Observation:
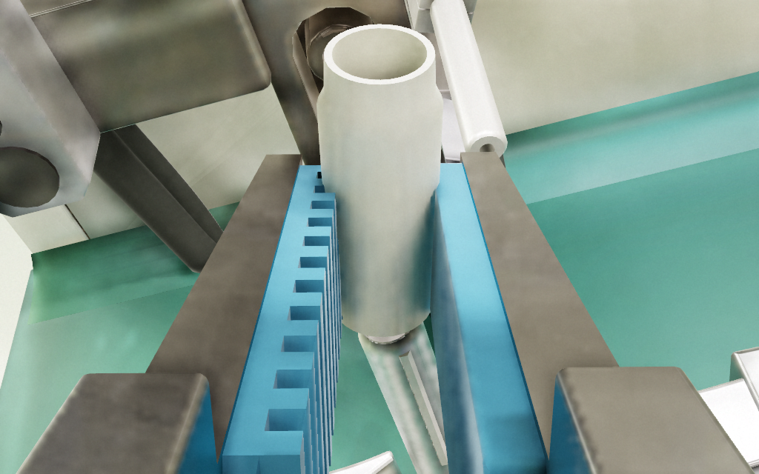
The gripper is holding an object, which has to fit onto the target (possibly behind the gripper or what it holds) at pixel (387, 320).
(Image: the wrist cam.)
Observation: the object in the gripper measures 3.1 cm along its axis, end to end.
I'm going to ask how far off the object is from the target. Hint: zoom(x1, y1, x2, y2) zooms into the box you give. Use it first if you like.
zoom(170, 30, 500, 360)
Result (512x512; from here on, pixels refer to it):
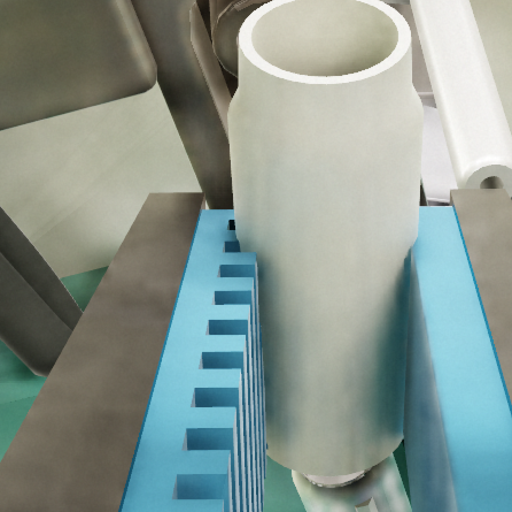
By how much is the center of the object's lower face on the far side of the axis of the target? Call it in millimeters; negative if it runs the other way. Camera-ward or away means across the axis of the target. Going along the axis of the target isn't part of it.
-0.3
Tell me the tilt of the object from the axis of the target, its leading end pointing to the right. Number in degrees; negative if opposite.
-13.4
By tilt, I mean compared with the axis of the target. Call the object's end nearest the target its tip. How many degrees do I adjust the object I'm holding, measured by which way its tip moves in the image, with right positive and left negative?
13.4°
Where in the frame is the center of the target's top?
[337, 451]
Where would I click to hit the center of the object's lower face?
[328, 419]
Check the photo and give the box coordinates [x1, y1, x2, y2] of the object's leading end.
[249, 362, 408, 480]
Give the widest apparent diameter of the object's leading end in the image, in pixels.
159 px
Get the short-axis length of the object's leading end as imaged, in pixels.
118 px
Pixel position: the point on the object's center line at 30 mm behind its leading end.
[324, 43]
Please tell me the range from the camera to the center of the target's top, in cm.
9.7 cm
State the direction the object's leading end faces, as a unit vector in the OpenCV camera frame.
[0.01, 0.72, 0.69]
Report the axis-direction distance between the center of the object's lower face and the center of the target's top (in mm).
3.9 mm
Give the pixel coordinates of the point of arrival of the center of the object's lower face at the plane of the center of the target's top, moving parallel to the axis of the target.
[341, 453]
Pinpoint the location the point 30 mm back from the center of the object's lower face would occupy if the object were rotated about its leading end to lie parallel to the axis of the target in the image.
[195, 69]
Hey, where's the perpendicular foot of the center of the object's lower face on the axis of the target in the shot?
[324, 417]
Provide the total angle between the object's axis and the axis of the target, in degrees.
13.5 degrees
